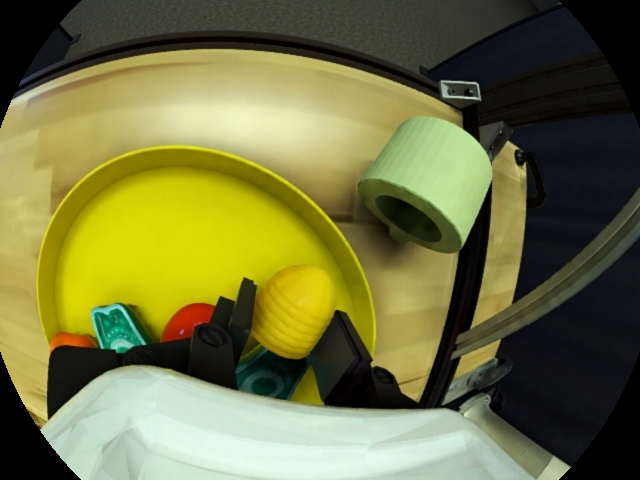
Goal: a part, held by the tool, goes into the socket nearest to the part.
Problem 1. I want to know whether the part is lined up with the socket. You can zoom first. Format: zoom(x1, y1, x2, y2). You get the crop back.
zoom(230, 90, 550, 410)
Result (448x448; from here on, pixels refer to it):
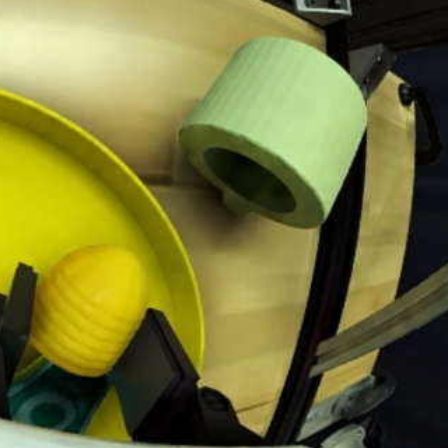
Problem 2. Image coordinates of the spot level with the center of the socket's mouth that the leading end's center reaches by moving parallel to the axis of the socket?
(200, 148)
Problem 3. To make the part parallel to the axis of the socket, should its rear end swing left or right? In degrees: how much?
right, 2.5°
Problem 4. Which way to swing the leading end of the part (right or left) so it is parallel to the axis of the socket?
left
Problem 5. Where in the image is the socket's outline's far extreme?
(237, 193)
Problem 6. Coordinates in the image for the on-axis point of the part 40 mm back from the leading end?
(68, 333)
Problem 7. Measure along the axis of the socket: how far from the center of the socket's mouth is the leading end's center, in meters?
0.0438 m
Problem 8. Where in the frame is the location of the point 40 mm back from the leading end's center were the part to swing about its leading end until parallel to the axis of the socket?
(66, 341)
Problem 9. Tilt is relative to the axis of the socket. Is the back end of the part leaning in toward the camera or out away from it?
away
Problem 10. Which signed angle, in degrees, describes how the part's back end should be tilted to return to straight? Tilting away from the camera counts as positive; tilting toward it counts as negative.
-9.4°
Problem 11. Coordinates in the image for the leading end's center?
(131, 250)
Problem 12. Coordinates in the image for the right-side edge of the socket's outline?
(291, 212)
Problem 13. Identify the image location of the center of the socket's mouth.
(248, 182)
